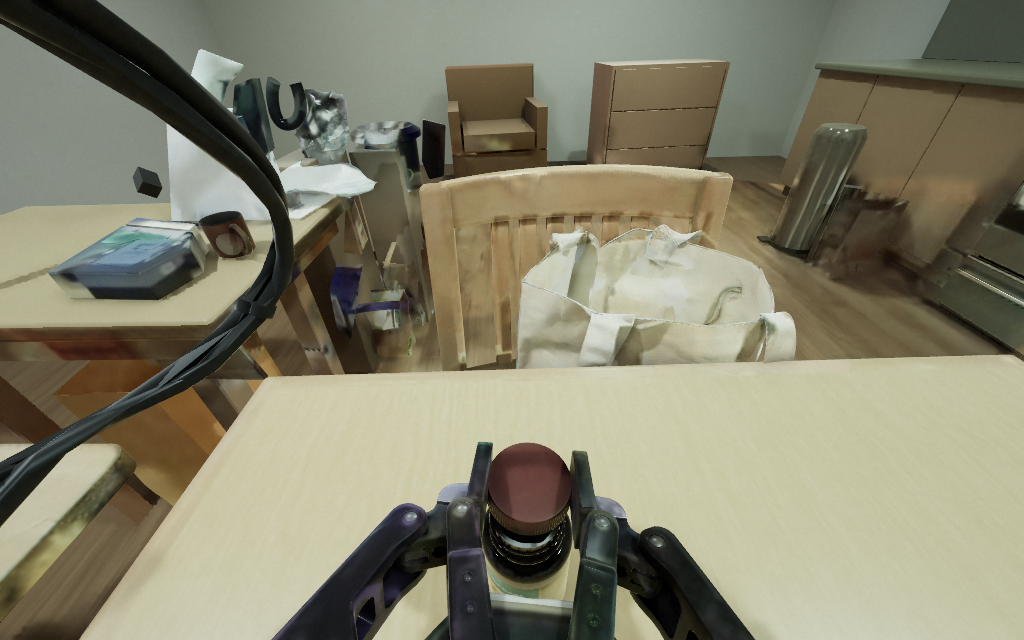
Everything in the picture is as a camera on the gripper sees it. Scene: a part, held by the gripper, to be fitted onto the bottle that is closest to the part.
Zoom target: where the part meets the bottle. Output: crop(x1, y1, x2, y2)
crop(470, 430, 620, 580)
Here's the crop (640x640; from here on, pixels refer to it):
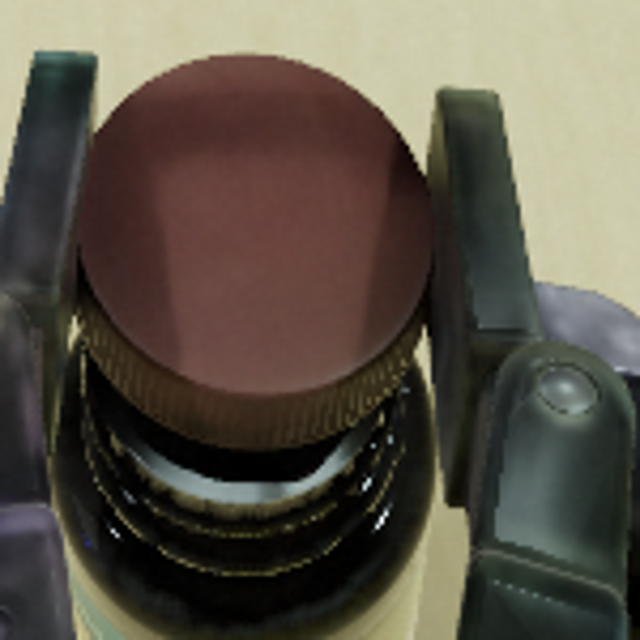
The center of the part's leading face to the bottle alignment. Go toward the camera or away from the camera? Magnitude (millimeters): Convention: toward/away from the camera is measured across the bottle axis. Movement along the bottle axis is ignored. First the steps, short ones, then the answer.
Bottom at x=248, y=257, bottle at x=240, y=334
Gap along the axis ≈ 3.3 mm
Pushed straight on, it lands at x=248, y=273
Its miss has a component of 61.0 px away from the camera
Scale that way ≈ 8.61 px/mm
Offset = 61.0 / 8.61 = 7.1 mm
=> Toward, 7.1 mm
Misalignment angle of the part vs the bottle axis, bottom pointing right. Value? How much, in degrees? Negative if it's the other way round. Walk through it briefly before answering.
Bottom at x=248, y=257
10 mm back along its center line: x=254, y=211
If it were straight, that would be at x=247, y=209
The difference has a component of 6.3 px right
At about 9.04 px/mm, that's 6.3 / 9.04 = 0.7 mm
Its rear end leans asin(0.7 / 10) = 4° that way, so its bottom points left
=> -4
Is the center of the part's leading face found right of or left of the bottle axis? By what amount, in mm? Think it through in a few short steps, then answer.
Bottom at x=248, y=257, bottle at x=240, y=334
Gap along the axis ≈ 3.3 mm
Pushed straight on, it lands at x=248, y=273
Its miss has a component of 8.5 px right
Scale that way ≈ 8.78 px/mm
Offset = 8.5 / 8.78 = 1.0 mm
=> Right, 1.0 mm
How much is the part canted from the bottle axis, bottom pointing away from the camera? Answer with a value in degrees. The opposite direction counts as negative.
1
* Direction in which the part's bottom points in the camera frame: [-0.04, 0.79, 0.61]
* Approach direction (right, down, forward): [0.03, 0.80, 0.60]
